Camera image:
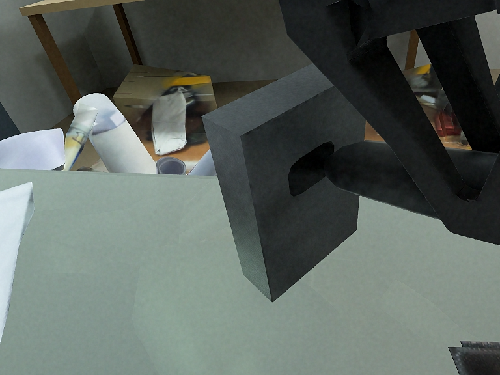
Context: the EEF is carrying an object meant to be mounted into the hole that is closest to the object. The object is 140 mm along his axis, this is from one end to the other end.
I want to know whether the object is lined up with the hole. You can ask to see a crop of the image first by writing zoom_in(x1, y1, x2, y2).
zoom_in(190, 40, 500, 350)
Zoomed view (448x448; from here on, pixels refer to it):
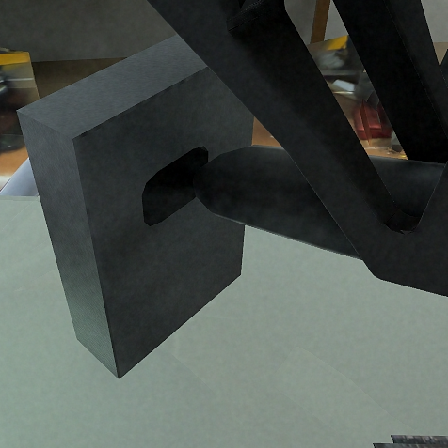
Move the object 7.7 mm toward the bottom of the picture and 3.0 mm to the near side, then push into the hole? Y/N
No. Tilt the object's back end 9.9 degrees toward the bottom of the picture and 9.3 degrees to the far side, pivoting on its leading end. Then make that move, and guide it straight in.
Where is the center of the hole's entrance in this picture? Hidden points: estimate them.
(176, 186)
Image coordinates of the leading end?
(213, 175)
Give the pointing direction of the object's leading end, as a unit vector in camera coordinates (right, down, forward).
[-0.58, -0.22, 0.79]
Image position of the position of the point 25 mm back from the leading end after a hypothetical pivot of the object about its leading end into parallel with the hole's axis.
(288, 208)
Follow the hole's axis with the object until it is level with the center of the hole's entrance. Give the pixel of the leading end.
(192, 166)
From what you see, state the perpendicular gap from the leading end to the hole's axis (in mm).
8.3 mm
